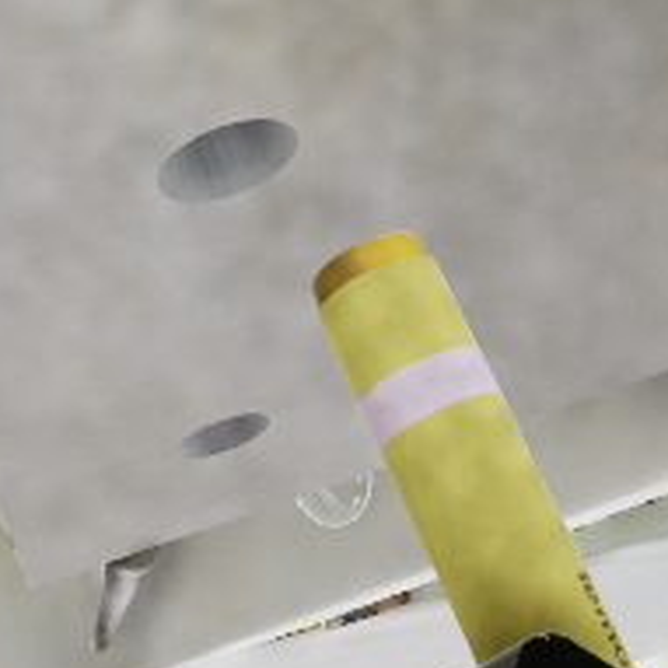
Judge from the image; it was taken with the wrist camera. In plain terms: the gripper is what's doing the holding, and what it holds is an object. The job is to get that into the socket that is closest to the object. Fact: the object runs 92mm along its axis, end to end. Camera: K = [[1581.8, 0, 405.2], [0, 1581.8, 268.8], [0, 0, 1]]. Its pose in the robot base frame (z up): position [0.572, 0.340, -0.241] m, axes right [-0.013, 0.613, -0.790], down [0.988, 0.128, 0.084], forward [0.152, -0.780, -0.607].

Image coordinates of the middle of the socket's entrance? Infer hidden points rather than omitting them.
[228, 162]

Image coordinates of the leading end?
[363, 261]

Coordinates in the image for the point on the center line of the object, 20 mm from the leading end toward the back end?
[507, 563]

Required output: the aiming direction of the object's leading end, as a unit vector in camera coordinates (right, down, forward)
[-0.41, -0.85, 0.32]

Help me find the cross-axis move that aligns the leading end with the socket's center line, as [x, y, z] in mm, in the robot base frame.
[2.0, -2.6, 4.4]

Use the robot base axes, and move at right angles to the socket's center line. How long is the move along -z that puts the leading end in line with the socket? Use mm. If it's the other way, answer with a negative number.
-4.4

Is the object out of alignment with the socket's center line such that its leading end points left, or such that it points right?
left

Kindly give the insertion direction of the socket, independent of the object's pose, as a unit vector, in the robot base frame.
[-0.79, -0.61, 0.00]
